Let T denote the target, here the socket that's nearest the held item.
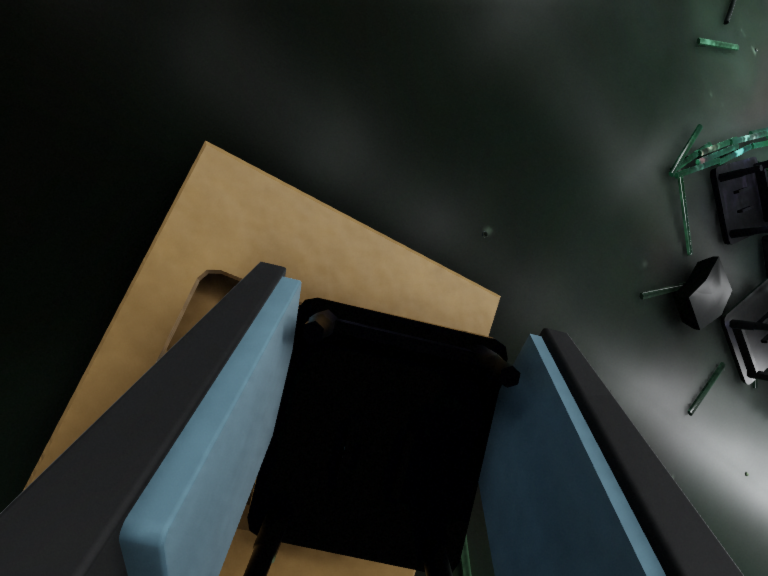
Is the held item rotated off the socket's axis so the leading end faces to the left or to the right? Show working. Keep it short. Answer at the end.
Leading end at (378, 431)
10 mm back along its center line: (380, 456)
If it were straight, that would be at (402, 451)
The difference has a component of 21.0 px to the left
At about 5.73 px/mm, that's 21.0 / 5.73 = 3.7 mm
Its back end leans asin(3.7 / 10) = 22° that way, so its leading end points to the right
Answer: right
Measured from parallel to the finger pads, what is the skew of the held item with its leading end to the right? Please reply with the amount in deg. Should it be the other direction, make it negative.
+1
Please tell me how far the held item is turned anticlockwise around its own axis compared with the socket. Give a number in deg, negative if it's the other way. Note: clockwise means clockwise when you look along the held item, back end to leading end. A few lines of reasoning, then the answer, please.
Across its leading end, its midline runs from (273, 407) to (481, 454)
Matched to the socket, that would run from (279, 391) to (475, 470)
So it's rolled about 9° anticlockwise
Answer: +9
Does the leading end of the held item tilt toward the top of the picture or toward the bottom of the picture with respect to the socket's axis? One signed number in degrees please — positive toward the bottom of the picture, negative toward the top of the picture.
-2
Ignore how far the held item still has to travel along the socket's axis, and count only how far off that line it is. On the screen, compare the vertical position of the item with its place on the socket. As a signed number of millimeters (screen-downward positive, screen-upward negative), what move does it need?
-2.3 mm
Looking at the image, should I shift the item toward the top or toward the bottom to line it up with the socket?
Shift it toward the top of the image.
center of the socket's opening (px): (259, 407)
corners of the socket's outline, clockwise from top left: (204, 262), (385, 336), (310, 540), (85, 505)
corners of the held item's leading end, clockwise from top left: (302, 291), (508, 341), (453, 568), (245, 524)
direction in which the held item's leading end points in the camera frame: [-0.04, 0.00, 1.00]
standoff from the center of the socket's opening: 17.0 mm
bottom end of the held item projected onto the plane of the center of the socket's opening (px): (349, 407)
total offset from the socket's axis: 19.8 mm
